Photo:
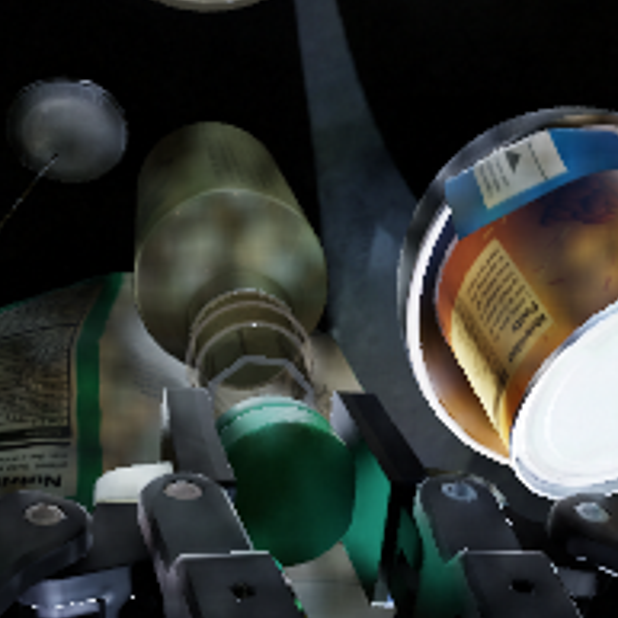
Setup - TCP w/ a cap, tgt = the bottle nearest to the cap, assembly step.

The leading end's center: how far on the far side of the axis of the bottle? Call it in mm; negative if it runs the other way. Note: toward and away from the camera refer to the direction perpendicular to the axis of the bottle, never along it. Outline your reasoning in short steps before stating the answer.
Leading end at (267, 464), bottle at (259, 405)
Gap along the axis ≈ 11.6 mm
Pushed straight on, it lands at (261, 432)
Its miss has a component of 27.2 px further from the camera
Scale that way ≈ 4.76 px/mm
Offset = 27.2 / 4.76 = 5.7 mm
Answer: 5.7
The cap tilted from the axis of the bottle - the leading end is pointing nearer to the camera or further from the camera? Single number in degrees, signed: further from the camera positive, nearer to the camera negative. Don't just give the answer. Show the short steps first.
If it were straight, the cap would be seen about 31° from end-on
It's seen about 21° from end-on
Its back end leans 31 - 21 = 10° nearer to the camera, so its leading end points further from the camera
Answer: 10
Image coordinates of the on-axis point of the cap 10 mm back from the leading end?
(278, 483)
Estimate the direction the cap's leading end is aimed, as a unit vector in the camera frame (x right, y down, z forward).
[-0.02, -0.30, 0.95]
